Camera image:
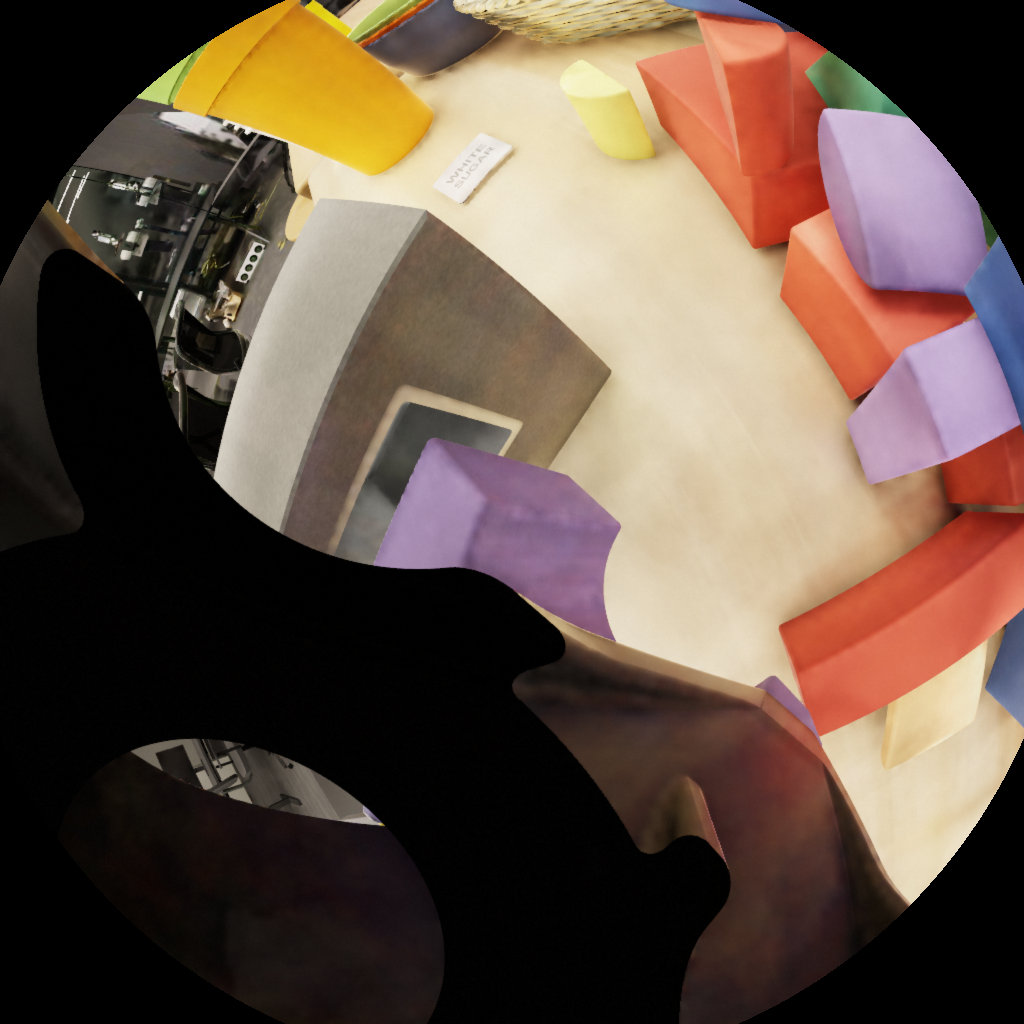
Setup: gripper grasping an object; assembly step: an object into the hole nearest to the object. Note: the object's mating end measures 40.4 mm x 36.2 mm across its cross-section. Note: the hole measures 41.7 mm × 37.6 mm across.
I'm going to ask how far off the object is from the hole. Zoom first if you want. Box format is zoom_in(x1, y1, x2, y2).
zoom_in(220, 340, 650, 770)
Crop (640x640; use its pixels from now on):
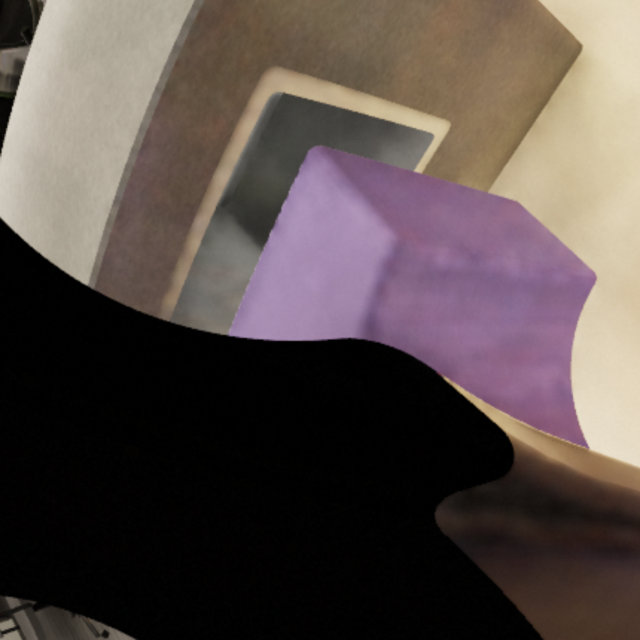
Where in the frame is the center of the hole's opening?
x=303, y=232
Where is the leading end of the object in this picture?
x=361, y=295
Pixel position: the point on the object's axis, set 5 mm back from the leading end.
x=378, y=319
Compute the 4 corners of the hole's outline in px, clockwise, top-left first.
x=271, y=90, x=437, y=133, x=324, y=318, x=158, y=348
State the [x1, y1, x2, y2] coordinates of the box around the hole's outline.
[158, 90, 437, 348]
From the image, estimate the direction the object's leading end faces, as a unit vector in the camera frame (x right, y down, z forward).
[-0.52, -0.60, 0.61]
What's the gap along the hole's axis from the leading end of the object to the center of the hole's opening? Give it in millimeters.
15.0 mm
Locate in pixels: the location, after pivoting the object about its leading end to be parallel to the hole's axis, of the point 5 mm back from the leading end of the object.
x=385, y=319
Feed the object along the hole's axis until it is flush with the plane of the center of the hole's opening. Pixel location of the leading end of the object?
x=298, y=229
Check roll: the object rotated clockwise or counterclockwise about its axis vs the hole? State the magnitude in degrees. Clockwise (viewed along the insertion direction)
Counterclockwise, 3°
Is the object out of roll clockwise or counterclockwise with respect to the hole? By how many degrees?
Counterclockwise, 3°
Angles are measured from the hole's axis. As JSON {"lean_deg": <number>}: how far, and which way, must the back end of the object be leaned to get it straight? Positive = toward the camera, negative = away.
{"lean_deg": -15}
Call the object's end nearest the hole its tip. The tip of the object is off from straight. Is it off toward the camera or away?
away
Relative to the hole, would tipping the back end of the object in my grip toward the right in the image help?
Yes
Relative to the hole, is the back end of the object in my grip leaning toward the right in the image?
No
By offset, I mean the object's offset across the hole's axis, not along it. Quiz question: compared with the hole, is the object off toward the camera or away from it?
Toward it
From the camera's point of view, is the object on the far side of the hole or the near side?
The near side
